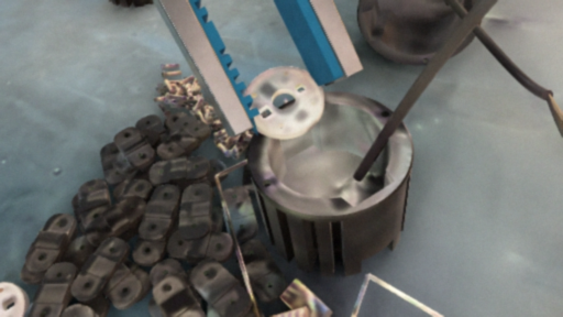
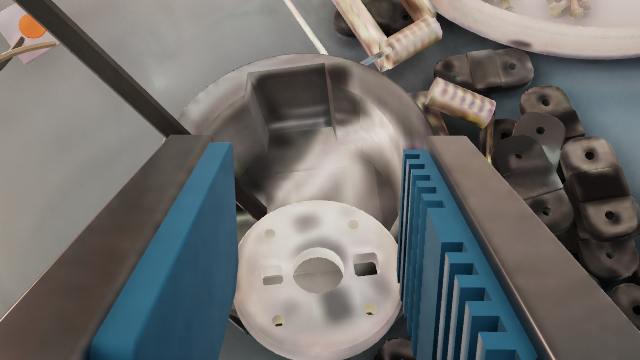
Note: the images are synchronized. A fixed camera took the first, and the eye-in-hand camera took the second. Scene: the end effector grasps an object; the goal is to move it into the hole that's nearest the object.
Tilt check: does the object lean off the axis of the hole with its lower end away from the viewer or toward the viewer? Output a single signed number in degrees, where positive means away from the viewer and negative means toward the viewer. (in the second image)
-12

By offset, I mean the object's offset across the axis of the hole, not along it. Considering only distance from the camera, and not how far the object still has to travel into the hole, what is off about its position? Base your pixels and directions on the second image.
It is too close to the camera

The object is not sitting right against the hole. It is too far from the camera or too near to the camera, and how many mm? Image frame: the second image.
Too near to the camera, by 20.1 mm.

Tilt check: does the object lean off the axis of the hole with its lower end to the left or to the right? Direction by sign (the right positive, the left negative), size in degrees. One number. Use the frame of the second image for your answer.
-9

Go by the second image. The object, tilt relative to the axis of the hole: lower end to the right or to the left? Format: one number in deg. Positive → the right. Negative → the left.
-9
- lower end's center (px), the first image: (284, 103)
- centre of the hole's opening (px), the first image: (328, 147)
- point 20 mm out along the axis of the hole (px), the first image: (324, 99)
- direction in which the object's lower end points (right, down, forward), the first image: [0.08, 0.42, 0.91]
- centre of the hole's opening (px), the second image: (294, 174)
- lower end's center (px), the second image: (317, 279)
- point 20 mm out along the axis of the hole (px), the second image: (276, 116)
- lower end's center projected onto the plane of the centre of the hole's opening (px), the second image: (320, 287)
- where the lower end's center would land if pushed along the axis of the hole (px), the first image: (286, 114)

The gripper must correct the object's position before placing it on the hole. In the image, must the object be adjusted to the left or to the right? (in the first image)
To the right

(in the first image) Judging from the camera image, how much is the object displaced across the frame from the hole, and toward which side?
12.0 mm toward the left
